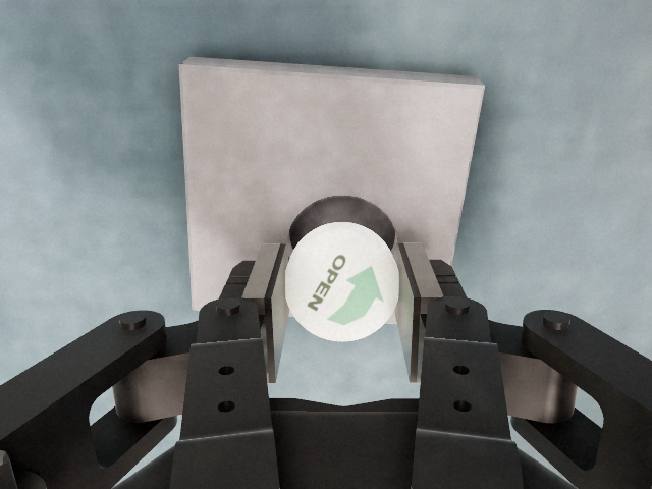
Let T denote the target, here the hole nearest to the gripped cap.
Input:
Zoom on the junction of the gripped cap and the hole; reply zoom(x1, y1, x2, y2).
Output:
zoom(220, 160, 480, 420)
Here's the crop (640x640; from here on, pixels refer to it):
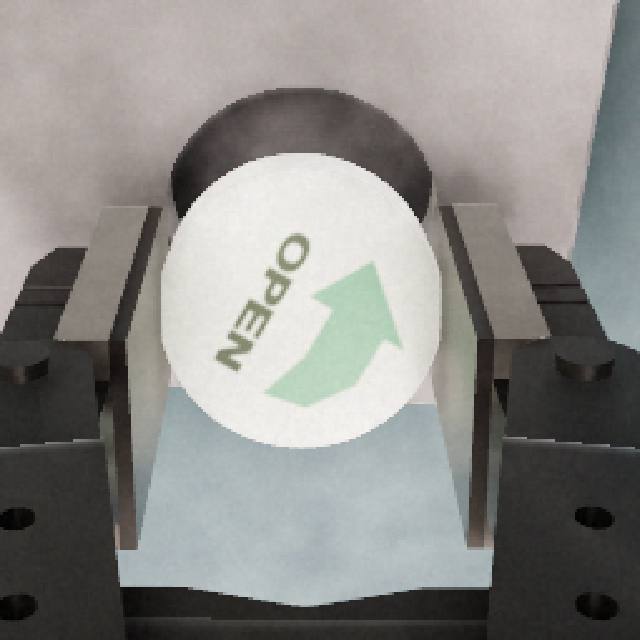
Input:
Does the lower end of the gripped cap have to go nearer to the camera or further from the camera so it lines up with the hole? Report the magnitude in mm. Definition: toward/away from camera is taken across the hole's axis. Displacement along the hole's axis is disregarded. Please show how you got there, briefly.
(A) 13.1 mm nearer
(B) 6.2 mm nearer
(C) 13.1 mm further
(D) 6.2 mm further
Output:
Leading end at (299, 286), hole at (300, 213)
Gap along the axis ≈ 7.0 mm
Pushed straight in, it lands at (300, 258)
Its miss has a component of 44.6 px further from the camera
Scale that way ≈ 7.21 px/mm
Offset = 44.6 / 7.21 = 6.2 mm
Final answer: B
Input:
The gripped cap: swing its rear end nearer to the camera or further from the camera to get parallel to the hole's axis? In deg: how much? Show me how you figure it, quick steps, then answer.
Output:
Leading end at (299, 286)
10 mm back along its center line: (300, 304)
If it were straight, that would be at (299, 331)
The difference has a component of 24.7 px nearer to the camera
At about 7.63 px/mm, that's 24.7 / 7.63 = 3.2 mm
Its rear end leans asin(3.2 / 10) = 19° that way, so its leading end points further from the camera
Final answer: further, 19°
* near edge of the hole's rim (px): (302, 87)
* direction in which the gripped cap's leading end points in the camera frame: [0.02, -0.14, 0.99]
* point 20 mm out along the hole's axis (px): (299, 297)
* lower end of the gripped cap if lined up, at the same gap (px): (300, 240)
